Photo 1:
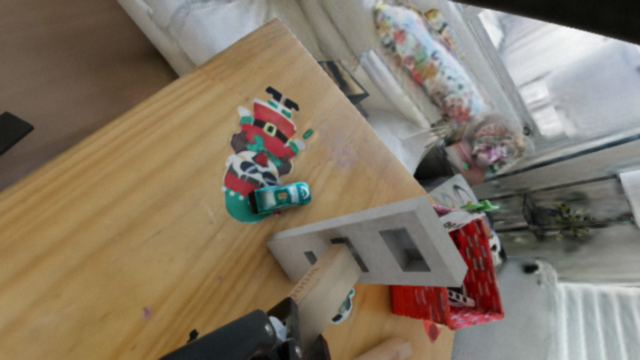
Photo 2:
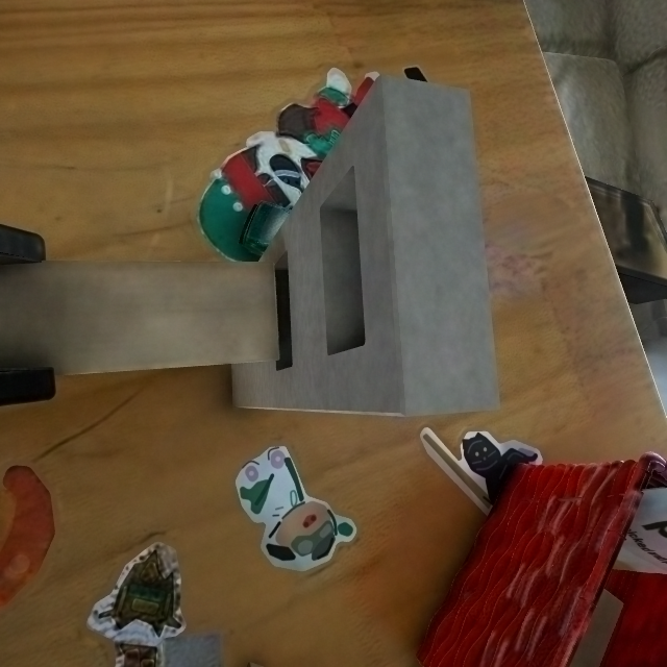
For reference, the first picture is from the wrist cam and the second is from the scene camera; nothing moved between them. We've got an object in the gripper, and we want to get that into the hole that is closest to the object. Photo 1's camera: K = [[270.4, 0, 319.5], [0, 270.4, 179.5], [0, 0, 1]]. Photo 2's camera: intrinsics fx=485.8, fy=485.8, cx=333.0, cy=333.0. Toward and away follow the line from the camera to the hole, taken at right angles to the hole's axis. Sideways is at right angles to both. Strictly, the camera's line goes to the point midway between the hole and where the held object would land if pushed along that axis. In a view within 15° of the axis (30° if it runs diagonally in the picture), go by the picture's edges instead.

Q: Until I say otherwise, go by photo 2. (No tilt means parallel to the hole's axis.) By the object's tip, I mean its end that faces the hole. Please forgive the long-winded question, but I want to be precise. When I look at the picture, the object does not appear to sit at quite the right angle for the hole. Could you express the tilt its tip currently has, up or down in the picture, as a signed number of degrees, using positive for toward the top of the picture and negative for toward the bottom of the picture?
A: +2°
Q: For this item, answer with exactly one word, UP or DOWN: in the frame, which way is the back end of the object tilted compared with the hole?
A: DOWN
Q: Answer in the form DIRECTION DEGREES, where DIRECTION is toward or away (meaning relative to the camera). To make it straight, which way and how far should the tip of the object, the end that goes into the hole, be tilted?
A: toward 2
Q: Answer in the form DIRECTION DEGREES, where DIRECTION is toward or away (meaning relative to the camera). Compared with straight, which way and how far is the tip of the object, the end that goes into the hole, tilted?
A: away 2
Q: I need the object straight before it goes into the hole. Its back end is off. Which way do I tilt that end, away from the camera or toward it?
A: Away from the camera.
